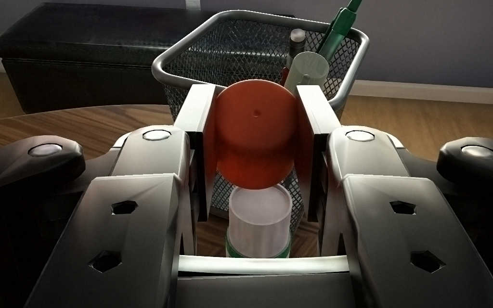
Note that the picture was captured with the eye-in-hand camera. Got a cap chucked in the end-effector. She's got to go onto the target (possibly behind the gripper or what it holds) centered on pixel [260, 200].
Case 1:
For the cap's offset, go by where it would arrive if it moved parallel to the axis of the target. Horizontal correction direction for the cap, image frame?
right
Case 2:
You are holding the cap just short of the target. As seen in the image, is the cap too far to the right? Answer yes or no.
No
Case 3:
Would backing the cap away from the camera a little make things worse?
No
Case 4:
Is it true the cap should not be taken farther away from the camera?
No
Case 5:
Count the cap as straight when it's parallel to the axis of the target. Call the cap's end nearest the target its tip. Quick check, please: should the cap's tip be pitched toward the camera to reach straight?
Yes
